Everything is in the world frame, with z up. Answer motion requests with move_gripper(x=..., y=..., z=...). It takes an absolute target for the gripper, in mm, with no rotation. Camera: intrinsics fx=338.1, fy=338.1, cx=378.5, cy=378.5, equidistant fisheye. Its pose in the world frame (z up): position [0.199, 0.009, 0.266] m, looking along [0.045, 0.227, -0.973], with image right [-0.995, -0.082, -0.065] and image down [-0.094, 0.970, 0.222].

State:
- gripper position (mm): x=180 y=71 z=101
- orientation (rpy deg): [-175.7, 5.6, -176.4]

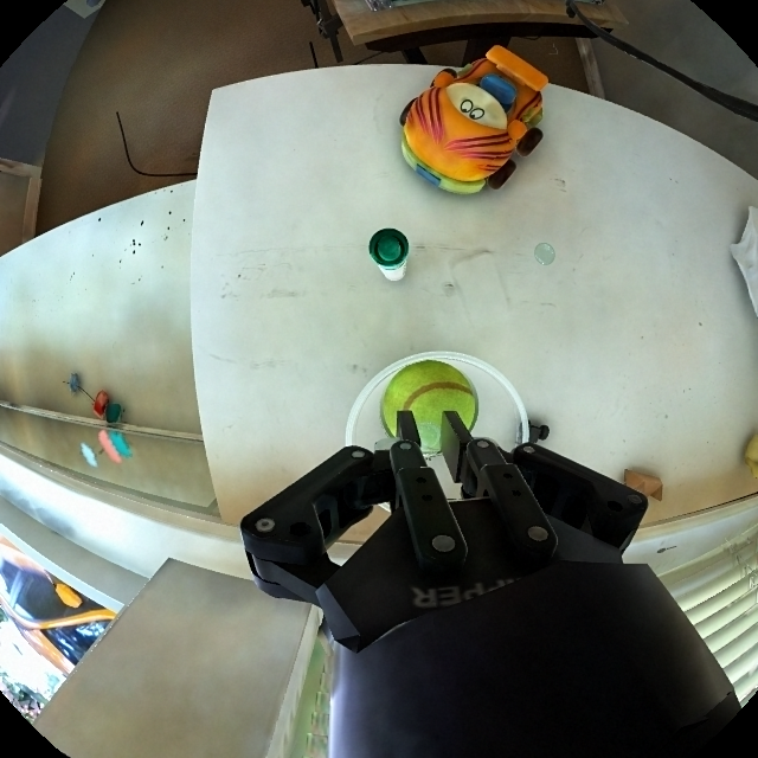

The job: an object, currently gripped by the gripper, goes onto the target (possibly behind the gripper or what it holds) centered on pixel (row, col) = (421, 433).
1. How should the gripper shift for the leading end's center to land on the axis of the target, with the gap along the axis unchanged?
move_gripper(x=173, y=72, z=101)
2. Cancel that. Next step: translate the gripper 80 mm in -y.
move_gripper(x=180, y=-9, z=101)
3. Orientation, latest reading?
[-175.7, 5.6, -176.4]
